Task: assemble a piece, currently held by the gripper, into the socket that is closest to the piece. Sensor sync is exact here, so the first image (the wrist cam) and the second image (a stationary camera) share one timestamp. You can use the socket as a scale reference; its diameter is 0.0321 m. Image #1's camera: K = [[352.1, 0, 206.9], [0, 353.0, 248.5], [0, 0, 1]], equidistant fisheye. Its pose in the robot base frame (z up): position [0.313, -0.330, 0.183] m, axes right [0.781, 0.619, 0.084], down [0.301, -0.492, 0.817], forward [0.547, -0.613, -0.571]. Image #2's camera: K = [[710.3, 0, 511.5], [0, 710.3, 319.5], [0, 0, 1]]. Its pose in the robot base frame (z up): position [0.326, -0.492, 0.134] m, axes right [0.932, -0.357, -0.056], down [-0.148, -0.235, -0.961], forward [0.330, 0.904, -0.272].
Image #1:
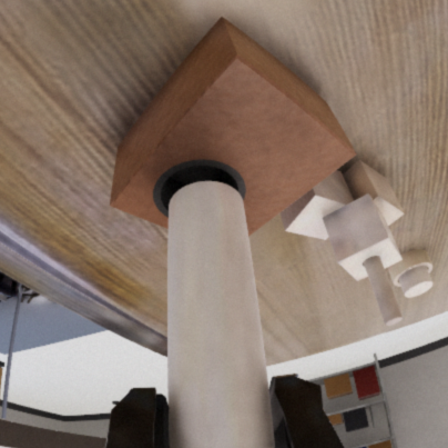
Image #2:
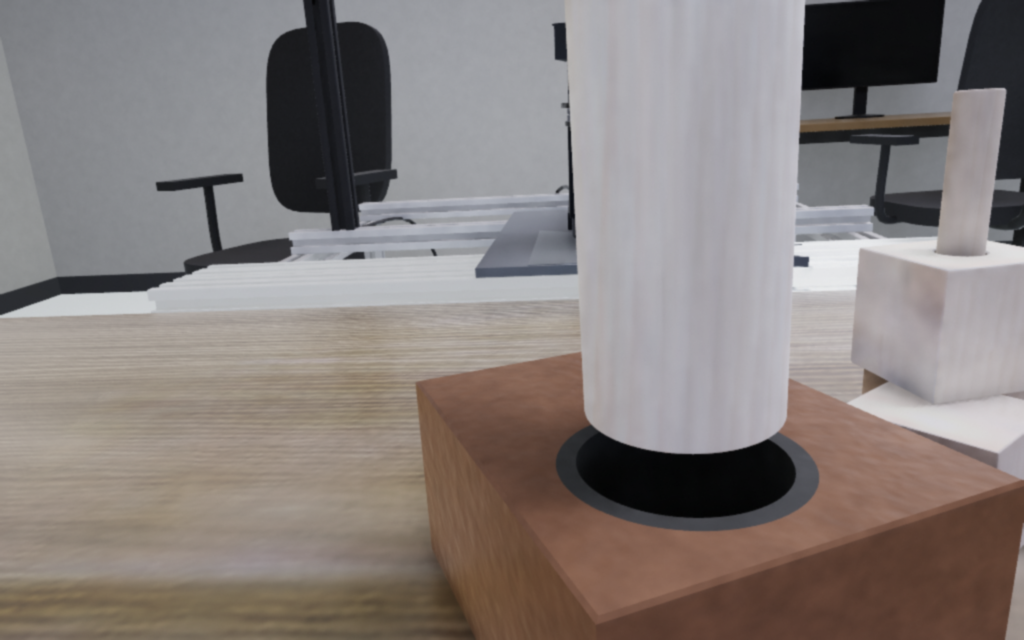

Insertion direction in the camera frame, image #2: [0.06, 0.96, 0.27]
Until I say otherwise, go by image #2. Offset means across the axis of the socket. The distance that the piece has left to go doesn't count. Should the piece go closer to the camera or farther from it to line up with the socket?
Closer
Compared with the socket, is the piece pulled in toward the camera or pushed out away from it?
Pushed out
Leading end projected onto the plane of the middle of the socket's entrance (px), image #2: [681, 454]
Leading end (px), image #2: [682, 408]
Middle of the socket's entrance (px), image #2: [682, 460]
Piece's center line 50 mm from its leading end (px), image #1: [214, 326]
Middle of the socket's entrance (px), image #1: [199, 195]
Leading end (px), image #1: [206, 207]
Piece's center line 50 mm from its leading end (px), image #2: [682, 57]
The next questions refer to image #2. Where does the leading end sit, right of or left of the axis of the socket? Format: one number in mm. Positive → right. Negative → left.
0.0
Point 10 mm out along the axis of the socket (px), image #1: [201, 213]
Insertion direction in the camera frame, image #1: [-0.08, -0.82, 0.57]
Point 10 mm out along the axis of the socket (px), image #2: [682, 399]
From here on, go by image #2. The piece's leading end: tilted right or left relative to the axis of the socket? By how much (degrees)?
0 deg
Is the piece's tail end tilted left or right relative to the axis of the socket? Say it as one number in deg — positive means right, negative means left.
0
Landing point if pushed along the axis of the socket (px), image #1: [204, 193]
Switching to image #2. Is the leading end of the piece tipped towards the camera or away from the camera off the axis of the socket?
Away
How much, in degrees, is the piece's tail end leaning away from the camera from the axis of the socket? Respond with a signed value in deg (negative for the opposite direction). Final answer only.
-2
